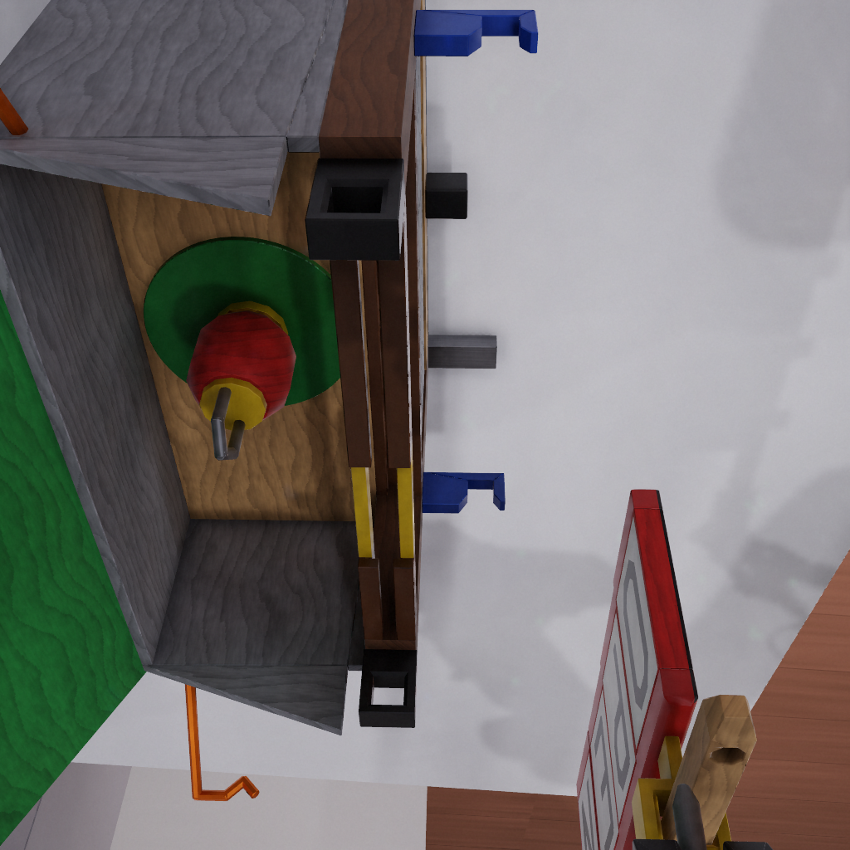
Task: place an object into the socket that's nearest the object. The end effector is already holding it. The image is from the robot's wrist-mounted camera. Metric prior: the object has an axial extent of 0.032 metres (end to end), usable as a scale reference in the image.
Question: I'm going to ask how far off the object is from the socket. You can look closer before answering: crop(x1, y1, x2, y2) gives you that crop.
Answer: crop(570, 680, 740, 850)
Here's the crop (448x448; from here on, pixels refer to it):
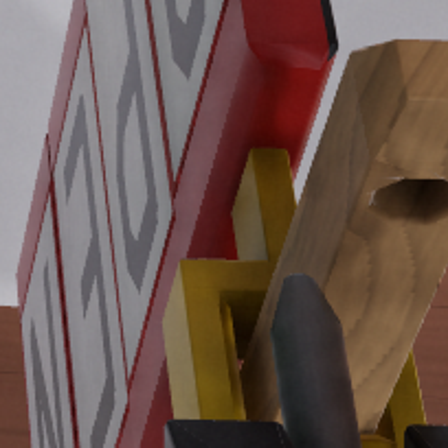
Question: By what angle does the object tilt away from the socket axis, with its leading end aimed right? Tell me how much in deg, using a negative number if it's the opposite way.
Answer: 1
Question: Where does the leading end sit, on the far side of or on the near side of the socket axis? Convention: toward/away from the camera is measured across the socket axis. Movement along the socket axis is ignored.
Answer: Far side
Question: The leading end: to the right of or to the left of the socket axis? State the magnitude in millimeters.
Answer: 9.6 mm left
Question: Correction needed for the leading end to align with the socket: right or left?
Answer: Right
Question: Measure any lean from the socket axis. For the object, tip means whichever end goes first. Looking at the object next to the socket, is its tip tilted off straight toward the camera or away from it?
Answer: Its tip is tilted off toward the camera.
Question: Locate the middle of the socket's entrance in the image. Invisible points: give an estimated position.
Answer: (416, 200)
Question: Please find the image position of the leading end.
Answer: (297, 276)
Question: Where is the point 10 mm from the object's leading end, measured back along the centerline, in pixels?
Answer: (318, 410)
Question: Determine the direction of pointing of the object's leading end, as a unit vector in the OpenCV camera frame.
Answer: [0.02, -0.74, 0.67]
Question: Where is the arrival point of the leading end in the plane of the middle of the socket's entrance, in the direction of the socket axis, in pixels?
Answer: (294, 256)
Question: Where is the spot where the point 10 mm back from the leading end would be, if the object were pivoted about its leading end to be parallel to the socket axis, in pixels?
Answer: (319, 406)
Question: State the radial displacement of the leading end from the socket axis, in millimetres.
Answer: 11.8
